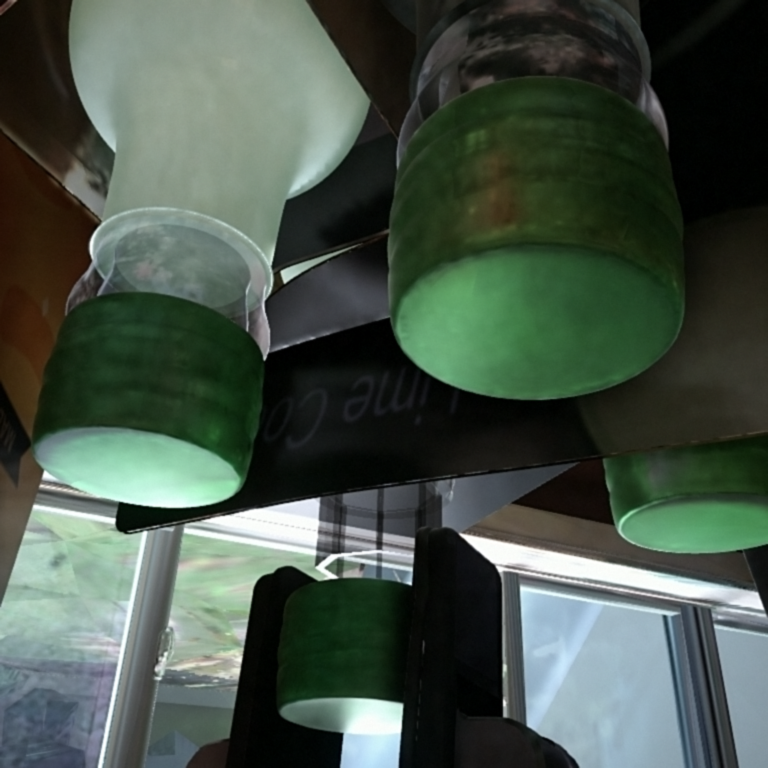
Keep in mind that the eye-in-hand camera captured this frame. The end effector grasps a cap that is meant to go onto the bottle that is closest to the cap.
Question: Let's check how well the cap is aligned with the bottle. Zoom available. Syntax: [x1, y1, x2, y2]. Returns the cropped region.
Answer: [250, 490, 490, 730]
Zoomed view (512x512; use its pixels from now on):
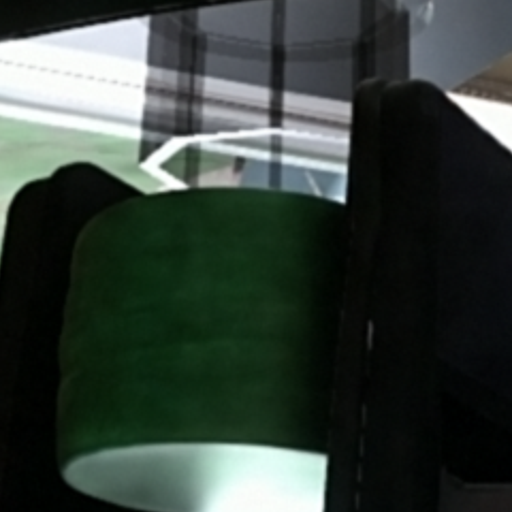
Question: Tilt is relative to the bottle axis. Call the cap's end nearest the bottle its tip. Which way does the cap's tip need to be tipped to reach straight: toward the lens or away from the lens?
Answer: Toward the lens, by 6°.
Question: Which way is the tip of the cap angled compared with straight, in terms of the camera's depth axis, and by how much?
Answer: Away from the camera, 6°
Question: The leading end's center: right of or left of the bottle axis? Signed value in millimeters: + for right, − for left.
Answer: -2.1
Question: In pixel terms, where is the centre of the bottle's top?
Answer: (274,170)
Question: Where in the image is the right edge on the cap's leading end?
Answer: (411,250)
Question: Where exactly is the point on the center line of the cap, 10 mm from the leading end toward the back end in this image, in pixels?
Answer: (237,377)
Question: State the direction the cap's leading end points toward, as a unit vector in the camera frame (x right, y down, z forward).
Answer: [0.03, -0.81, 0.59]
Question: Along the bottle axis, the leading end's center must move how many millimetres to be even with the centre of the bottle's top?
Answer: 5.6 mm
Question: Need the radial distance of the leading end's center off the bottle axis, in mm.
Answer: 2.1
